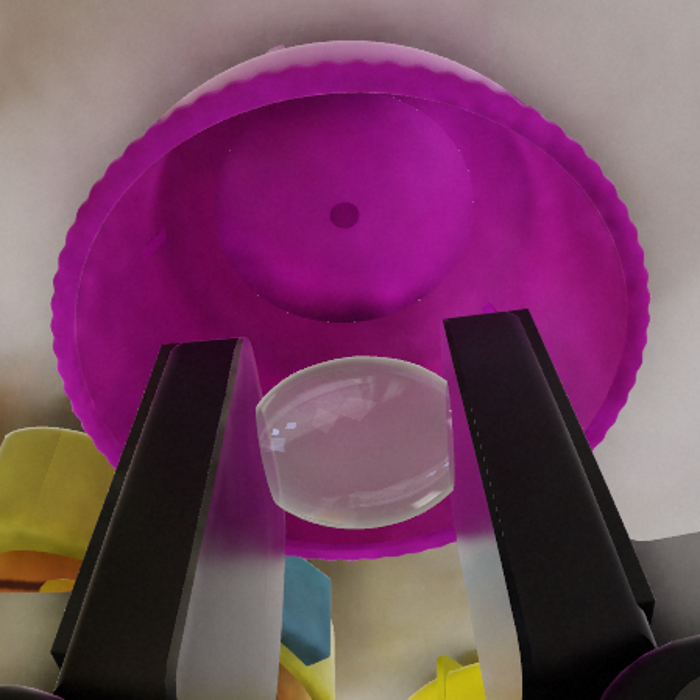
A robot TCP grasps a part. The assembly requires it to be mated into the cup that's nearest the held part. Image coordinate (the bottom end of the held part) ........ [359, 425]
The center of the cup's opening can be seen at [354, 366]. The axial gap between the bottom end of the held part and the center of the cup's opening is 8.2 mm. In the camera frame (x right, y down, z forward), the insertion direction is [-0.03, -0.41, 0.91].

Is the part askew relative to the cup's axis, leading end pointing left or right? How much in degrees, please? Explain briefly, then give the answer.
Leading end at [359, 425]
10 mm back along its center line: [363, 513]
If it were straight, that would be at [365, 507]
The difference has a component of 2.5 px left
At about 12.69 px/mm, that's 2.5 / 12.69 = 0.2 mm
Its rear end leans asin(0.2 / 10) = 1° that way, so its leading end points right
Final answer: right, 1 degree
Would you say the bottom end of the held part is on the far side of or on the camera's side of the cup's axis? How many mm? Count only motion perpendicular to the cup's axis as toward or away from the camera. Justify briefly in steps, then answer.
Leading end at [359, 425], cup at [354, 366]
Gap along the axis ≈ 8.2 mm
Pushed straight in, it lands at [355, 369]
Its miss has a component of 2.9 px away from the camera
Scale that way ≈ 8.24 px/mm
Offset = 2.9 / 8.24 = 0.4 mm
Final answer: far side, 0.4 mm
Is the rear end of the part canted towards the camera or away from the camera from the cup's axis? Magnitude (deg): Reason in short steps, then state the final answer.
If it were straight, the part would be seen about 41° from end-on
It's seen about 46° from end-on
Its rear end leans 46 - 41 = 5° away from the camera, so its leading end points towards the camera
Final answer: away, 5 degrees
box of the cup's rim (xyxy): [75, 94, 629, 550]
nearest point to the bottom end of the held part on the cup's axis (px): [358, 422]
